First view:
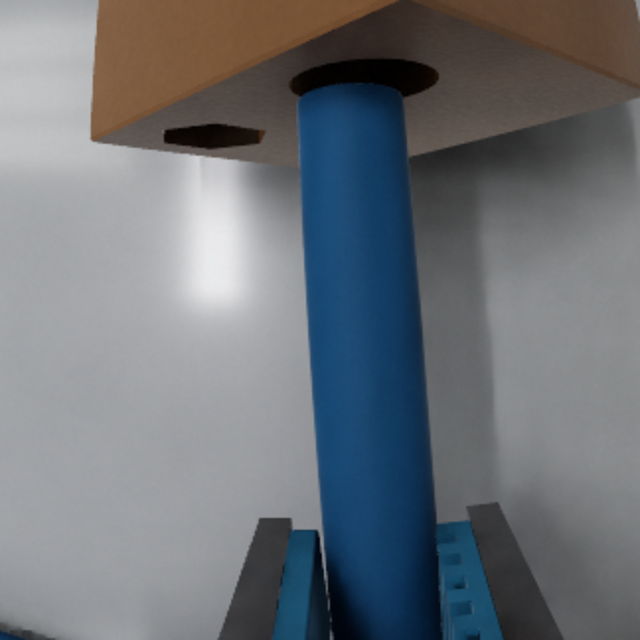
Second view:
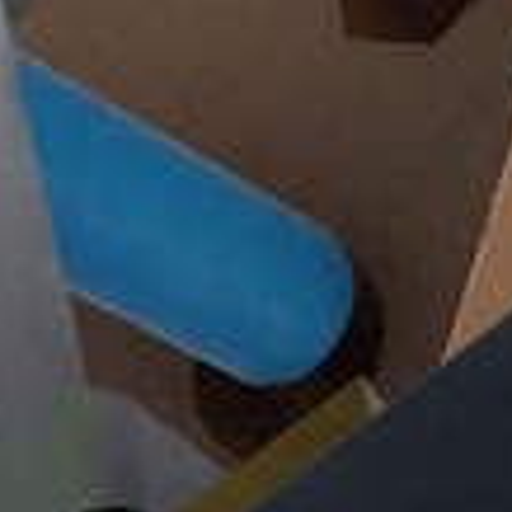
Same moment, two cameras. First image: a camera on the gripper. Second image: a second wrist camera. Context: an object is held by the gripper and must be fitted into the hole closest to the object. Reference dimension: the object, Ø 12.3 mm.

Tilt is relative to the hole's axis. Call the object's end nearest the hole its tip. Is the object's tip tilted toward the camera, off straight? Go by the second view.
No.

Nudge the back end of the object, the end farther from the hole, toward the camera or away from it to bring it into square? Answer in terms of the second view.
Away from it

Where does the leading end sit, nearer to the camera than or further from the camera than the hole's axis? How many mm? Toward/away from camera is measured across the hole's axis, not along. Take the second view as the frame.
1 mm further

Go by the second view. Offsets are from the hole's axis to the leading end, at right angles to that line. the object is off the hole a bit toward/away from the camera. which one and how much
away, 1 mm
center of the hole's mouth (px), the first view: (364, 83)
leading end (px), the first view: (349, 99)
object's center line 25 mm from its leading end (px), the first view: (364, 318)
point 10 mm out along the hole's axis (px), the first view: (370, 170)
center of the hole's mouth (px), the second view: (286, 350)
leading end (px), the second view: (285, 304)
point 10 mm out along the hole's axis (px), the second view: (201, 301)
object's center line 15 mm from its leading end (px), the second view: (157, 234)
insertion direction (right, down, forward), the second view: [0.65, 0.42, 0.63]
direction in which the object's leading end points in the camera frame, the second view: [0.64, 0.39, 0.66]
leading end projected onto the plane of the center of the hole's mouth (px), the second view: (294, 310)
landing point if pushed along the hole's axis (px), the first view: (349, 90)

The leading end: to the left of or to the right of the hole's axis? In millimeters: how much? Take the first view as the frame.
2 mm left

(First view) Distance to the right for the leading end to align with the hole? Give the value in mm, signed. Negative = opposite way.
2

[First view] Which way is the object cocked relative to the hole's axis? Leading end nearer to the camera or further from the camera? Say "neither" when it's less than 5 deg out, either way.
neither

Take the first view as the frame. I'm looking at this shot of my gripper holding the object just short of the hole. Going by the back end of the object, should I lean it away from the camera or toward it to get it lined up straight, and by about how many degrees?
Away from the camera, 2°
